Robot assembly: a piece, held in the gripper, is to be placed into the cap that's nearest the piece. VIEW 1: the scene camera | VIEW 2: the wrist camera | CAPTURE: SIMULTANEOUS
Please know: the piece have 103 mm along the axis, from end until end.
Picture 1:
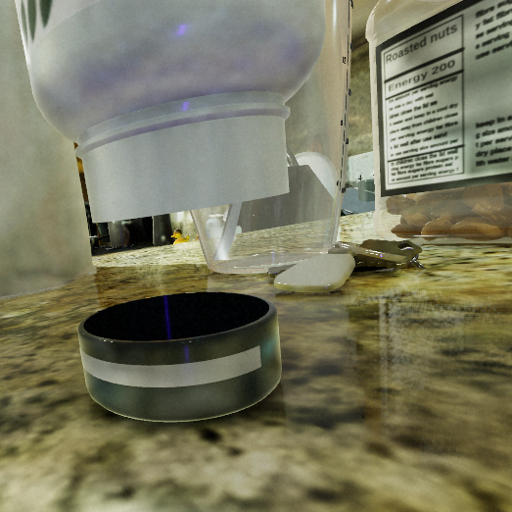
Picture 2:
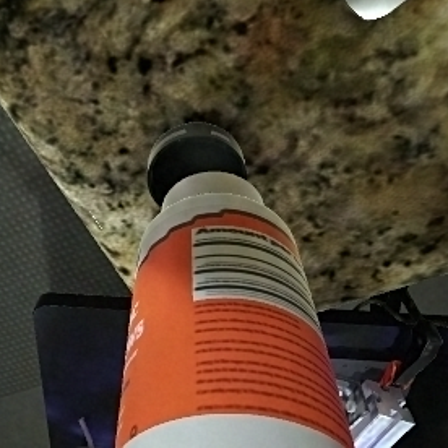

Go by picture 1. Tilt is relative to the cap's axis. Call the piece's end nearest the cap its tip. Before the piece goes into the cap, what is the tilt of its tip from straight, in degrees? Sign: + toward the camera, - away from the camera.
-3.0°
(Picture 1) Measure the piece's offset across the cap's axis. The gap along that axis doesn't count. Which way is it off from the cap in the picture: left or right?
Right
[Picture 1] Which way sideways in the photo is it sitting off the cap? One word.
right
